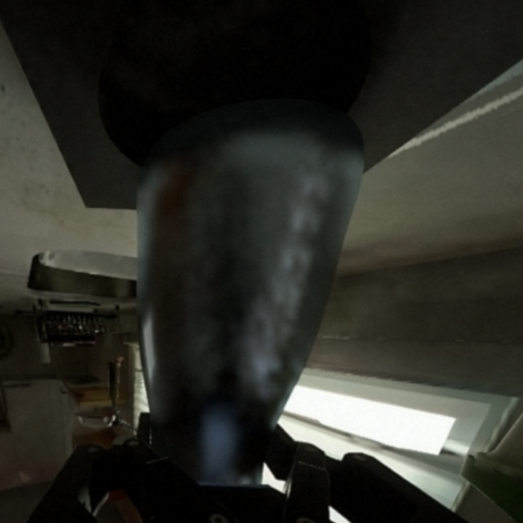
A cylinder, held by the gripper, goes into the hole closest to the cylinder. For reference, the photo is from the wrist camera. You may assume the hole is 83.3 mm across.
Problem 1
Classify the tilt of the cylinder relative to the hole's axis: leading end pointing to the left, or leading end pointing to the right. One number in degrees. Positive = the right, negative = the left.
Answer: 1
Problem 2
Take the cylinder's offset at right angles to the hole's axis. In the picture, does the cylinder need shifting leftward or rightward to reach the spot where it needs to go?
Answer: It needs shifting leftward.
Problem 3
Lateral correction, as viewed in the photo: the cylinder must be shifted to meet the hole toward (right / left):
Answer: Left
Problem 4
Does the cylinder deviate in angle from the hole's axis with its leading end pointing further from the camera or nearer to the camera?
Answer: nearer
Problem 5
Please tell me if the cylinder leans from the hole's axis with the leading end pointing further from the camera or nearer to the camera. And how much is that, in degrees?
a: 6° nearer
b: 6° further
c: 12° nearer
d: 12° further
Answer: a
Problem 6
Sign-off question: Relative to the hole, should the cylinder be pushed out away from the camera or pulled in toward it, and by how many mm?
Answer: In toward the camera, 10.5 mm
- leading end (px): [243, 161]
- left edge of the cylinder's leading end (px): [148, 168]
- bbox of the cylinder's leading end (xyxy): [147, 92, 362, 195]
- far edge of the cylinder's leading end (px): [236, 195]
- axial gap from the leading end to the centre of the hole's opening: 7.2 mm
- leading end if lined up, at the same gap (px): [217, 146]
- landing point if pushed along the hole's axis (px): [246, 136]
